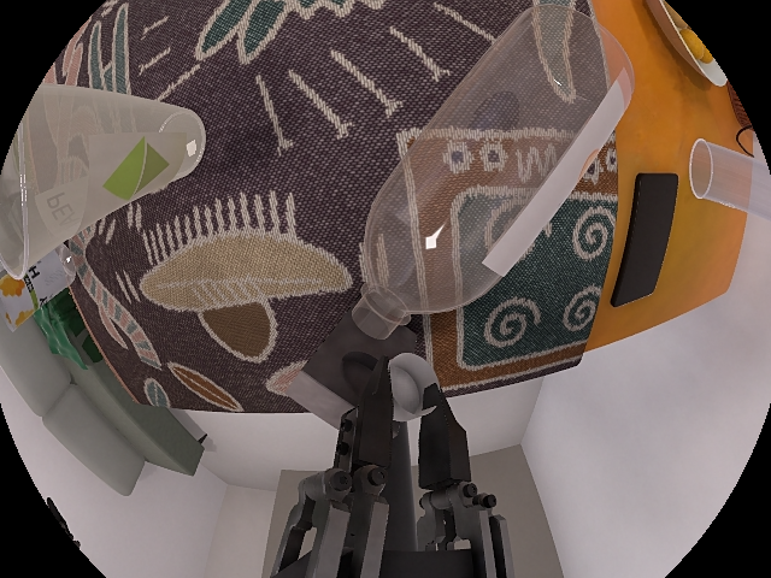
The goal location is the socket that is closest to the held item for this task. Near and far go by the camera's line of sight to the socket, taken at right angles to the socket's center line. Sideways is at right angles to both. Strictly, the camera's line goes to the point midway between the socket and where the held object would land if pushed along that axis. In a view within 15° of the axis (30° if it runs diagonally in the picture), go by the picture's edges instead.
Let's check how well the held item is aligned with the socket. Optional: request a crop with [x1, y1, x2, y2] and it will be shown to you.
[280, 310, 440, 470]
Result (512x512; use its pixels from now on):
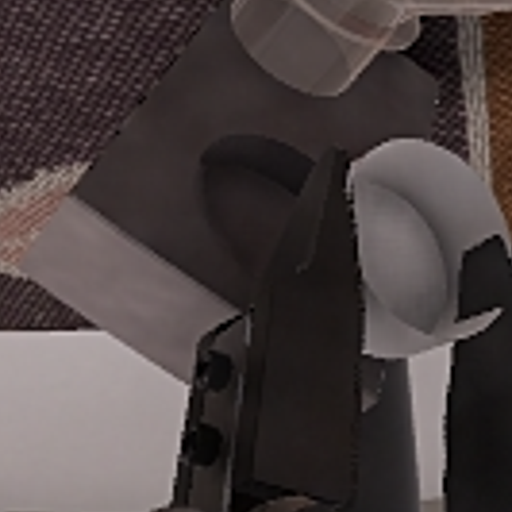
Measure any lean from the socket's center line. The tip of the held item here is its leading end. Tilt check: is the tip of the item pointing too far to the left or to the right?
left
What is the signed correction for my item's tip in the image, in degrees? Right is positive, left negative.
9.9°
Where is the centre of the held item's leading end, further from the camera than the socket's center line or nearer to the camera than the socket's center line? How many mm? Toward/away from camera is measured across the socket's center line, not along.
2.3 mm nearer
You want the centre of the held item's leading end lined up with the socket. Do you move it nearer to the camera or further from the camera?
Further
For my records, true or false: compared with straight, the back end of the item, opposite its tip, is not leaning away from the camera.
True
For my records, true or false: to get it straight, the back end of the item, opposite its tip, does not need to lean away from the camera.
False
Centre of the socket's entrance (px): x=287, y=213
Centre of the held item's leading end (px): x=375, y=265
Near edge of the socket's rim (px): x=233, y=257
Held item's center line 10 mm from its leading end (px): x=413, y=246
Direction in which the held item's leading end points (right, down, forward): [-0.56, 0.55, 0.63]
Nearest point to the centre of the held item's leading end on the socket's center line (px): x=309, y=189
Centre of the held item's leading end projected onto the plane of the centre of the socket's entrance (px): x=350, y=287
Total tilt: 17.9°
